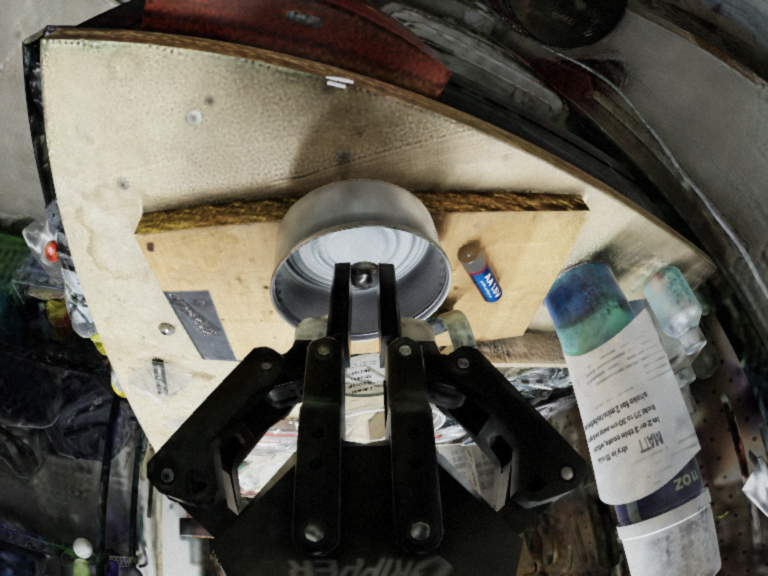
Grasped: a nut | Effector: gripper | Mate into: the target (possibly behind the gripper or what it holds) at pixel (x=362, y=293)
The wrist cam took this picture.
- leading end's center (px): x=364, y=273
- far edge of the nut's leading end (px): x=366, y=284
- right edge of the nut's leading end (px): x=382, y=272
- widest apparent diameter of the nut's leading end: 36 px
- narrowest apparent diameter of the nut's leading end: 24 px
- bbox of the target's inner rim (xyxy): [272, 228, 448, 339]
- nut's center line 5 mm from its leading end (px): x=364, y=282
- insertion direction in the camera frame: [-0.14, -0.78, 0.61]
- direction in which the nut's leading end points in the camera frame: [-0.03, -0.77, 0.64]
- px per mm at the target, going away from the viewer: 1.3
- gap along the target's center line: 5.1 mm
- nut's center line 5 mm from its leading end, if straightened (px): x=365, y=282
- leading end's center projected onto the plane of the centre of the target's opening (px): x=363, y=263
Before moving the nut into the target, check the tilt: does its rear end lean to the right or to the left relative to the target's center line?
left
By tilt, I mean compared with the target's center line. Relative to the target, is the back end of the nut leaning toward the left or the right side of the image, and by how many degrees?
Toward the left side, 6 degrees
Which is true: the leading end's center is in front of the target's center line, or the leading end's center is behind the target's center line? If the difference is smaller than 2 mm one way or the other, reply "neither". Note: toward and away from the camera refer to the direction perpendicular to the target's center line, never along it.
in front
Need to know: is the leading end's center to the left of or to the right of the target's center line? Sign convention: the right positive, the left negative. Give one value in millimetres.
2.2
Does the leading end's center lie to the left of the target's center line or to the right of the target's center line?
right
